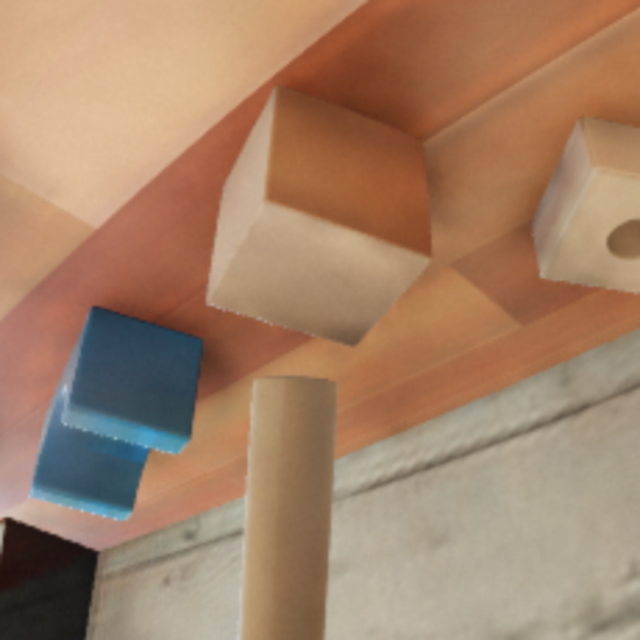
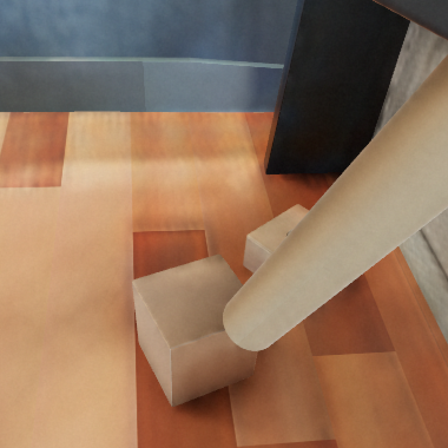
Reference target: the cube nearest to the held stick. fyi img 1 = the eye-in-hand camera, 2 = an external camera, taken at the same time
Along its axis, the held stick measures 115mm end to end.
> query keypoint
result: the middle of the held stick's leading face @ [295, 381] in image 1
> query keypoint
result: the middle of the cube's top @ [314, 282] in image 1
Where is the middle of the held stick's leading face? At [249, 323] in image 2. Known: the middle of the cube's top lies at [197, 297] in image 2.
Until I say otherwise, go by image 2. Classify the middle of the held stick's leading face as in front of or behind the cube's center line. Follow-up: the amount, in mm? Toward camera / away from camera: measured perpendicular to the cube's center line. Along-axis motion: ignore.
In front, 13.8 mm

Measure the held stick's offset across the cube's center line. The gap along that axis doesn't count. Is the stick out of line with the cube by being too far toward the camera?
Yes

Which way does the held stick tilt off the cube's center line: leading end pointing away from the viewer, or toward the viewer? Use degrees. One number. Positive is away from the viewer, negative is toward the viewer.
14

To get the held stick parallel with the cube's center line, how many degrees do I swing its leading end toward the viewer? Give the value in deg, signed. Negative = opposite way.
14

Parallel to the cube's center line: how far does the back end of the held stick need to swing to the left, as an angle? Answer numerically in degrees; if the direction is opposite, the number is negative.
20

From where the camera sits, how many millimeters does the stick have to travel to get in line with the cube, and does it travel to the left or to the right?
14.8 mm, to the left
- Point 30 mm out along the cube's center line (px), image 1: [306, 443]
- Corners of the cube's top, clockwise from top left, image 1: [263, 200], [435, 260], [355, 350], [203, 305]
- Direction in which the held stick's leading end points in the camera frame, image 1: [0.05, -0.99, 0.13]
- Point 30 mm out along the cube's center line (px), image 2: [200, 208]
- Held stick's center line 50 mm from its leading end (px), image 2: [377, 209]
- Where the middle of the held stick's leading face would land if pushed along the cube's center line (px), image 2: [246, 339]
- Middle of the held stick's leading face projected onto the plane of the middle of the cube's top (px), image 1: [297, 351]
